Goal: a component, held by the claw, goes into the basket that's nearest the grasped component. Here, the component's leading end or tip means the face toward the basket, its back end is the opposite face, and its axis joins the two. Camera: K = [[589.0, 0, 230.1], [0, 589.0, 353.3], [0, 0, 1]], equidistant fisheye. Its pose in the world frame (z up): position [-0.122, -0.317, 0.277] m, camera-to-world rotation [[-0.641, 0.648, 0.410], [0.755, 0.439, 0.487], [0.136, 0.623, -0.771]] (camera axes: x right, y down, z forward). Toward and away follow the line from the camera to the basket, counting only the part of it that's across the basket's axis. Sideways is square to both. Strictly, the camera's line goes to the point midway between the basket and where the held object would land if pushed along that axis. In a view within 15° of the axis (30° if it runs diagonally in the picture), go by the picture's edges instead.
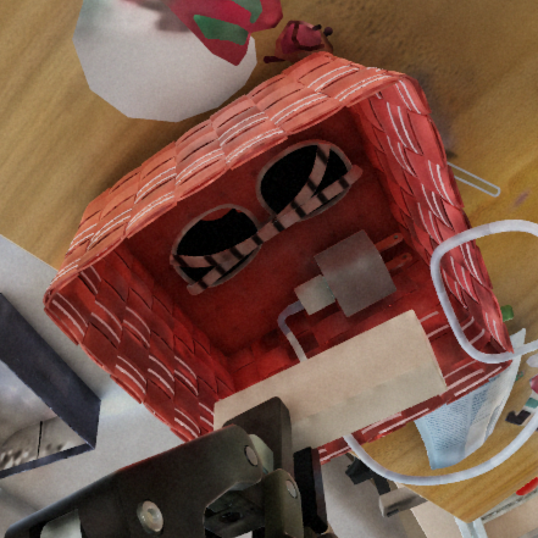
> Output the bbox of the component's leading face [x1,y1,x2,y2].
[213, 307, 428, 426]

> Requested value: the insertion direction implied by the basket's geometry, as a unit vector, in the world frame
[0.00, 0.00, -1.00]

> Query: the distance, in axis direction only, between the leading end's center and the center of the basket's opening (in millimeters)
16.2

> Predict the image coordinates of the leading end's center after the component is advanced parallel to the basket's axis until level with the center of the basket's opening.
x=307, y=342

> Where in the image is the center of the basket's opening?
x=307, y=321

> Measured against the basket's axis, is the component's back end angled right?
no

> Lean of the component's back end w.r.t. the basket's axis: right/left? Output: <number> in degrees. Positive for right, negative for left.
-7.6

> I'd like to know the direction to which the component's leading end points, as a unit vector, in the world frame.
[-0.11, 0.08, -0.99]

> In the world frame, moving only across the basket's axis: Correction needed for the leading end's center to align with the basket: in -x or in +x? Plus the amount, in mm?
6.4 mm -x

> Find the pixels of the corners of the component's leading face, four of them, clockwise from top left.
x=213, y=402, x=412, y=307, x=428, y=338, x=236, y=426

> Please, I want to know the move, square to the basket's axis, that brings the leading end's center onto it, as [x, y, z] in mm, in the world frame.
[-6.4, -6.4, 0.0]

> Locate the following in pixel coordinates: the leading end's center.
x=318, y=371

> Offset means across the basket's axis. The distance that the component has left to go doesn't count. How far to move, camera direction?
8.7 mm toward the camera.

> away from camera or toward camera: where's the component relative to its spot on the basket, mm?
away from camera, 8.7 mm

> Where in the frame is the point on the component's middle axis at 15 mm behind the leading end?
x=324, y=403

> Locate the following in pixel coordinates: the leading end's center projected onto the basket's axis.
x=319, y=350
